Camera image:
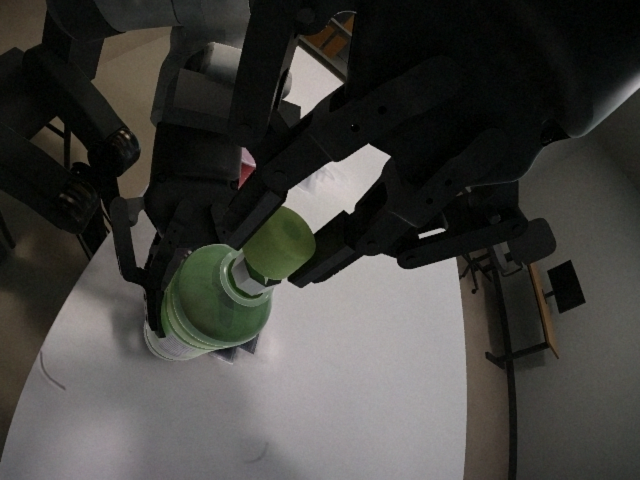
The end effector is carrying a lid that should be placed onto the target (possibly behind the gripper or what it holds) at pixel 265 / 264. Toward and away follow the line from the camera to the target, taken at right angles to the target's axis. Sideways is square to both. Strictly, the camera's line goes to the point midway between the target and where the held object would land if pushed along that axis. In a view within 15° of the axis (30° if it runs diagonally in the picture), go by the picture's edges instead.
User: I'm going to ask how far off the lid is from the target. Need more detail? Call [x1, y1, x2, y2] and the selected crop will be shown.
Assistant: [200, 200, 310, 310]
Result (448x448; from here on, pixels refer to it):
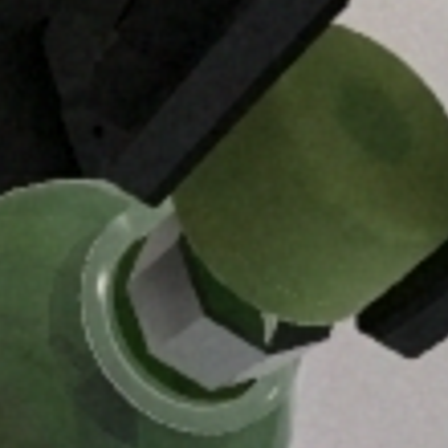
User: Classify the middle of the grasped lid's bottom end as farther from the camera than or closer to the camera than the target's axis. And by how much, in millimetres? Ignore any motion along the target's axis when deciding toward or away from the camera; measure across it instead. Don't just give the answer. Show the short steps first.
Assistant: Leading end at (278, 211), target at (266, 261)
Gap along the axis ≈ 9.1 mm
Pushed straight on, it lands at (239, 241)
Its miss has a component of 9.8 px closer to the camera
Scale that way ≈ 6.58 px/mm
Offset = 9.8 / 6.58 = 1.5 mm
Answer: closer, 1.5 mm
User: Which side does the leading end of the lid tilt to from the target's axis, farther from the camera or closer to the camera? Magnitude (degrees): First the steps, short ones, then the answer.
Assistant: Leading end at (278, 211)
10 mm back along its center line: (329, 163)
If it were straight, that would be at (325, 175)
The difference has a component of 11.1 px farther from the camera
At about 6.77 px/mm, that's 11.1 / 6.77 = 1.6 mm
Its rear end leans asin(1.6 / 10) = 9° that way, so its leading end points closer to the camera
Answer: closer, 9°
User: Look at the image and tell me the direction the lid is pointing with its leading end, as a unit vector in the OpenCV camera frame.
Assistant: [-0.66, 0.54, 0.52]
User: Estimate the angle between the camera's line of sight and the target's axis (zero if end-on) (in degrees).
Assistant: 38°
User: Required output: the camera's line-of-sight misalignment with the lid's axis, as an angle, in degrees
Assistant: 50°
